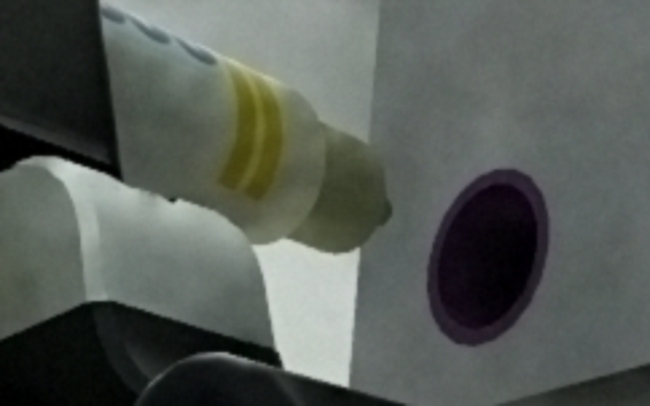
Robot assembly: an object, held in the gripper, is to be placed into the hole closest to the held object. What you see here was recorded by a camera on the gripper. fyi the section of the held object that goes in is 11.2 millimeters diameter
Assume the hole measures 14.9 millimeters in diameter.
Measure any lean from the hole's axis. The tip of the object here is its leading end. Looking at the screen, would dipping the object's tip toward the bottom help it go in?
Yes

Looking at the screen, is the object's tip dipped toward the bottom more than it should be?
No

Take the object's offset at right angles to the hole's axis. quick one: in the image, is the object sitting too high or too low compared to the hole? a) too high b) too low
b

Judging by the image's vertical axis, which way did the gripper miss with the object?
Down

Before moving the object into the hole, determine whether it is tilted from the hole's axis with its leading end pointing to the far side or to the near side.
Far side

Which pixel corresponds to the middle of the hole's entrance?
(485, 254)

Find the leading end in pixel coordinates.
(385, 212)

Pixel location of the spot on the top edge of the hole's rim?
(514, 185)

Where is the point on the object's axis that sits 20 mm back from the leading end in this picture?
(257, 159)

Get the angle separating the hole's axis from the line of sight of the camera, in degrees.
55

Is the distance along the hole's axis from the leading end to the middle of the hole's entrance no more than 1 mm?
No

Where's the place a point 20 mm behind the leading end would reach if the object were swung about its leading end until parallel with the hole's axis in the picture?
(220, 122)

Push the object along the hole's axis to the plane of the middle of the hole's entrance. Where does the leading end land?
(484, 267)
